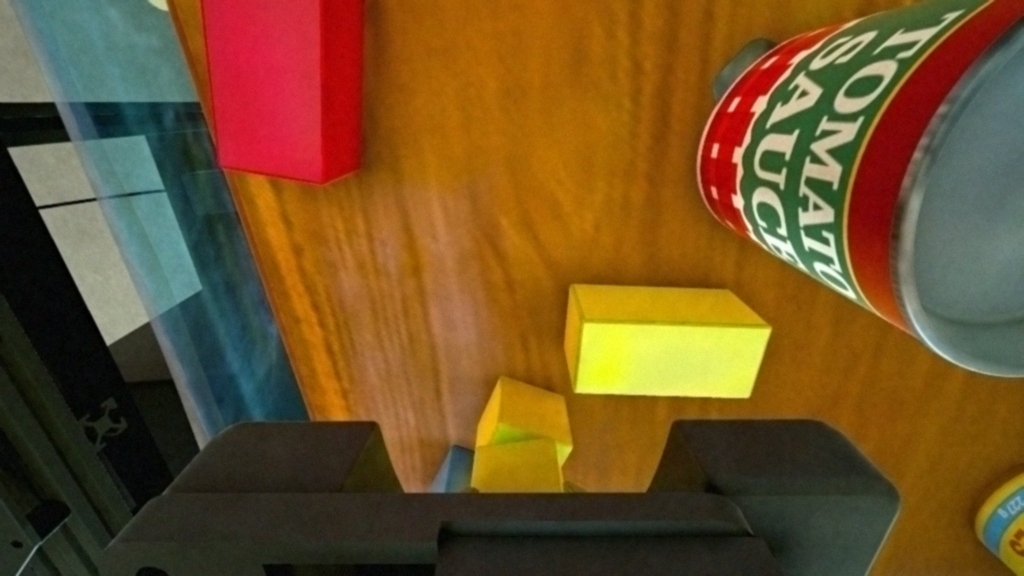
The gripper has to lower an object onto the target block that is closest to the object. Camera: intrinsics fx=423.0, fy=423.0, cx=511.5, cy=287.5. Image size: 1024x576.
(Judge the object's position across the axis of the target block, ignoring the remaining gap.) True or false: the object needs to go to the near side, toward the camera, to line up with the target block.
True
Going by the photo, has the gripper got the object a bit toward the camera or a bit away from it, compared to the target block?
A bit away from the camera, 3 mm.
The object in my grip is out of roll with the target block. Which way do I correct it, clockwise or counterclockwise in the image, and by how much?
Clockwise, by 31°.
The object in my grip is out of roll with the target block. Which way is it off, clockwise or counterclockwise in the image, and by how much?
Counterclockwise, by 31°.
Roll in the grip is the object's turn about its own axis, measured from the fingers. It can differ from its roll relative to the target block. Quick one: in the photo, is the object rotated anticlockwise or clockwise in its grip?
It's rotated anticlockwise in its grip.
